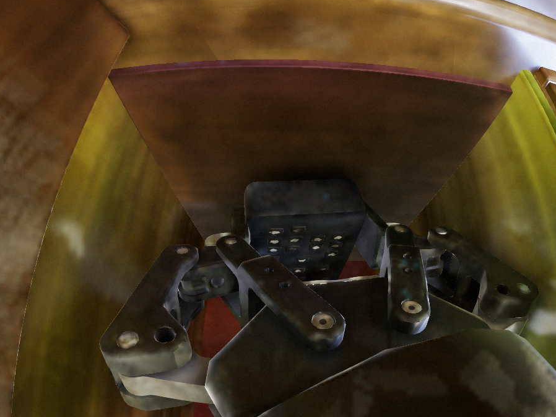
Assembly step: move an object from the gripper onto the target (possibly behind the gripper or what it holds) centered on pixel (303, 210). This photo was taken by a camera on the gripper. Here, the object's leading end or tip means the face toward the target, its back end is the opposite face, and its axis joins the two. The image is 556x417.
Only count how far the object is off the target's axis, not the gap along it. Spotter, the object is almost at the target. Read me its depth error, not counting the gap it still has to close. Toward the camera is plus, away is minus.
-11.9 mm

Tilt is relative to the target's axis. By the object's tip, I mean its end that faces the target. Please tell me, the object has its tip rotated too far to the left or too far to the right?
Too far to the left.

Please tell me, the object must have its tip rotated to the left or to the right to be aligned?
To the right.

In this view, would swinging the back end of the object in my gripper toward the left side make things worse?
No

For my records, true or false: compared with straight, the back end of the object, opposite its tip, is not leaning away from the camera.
True

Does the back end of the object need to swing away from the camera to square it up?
Yes

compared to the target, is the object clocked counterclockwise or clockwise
clockwise

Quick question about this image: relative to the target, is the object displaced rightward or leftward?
It's displaced leftward.
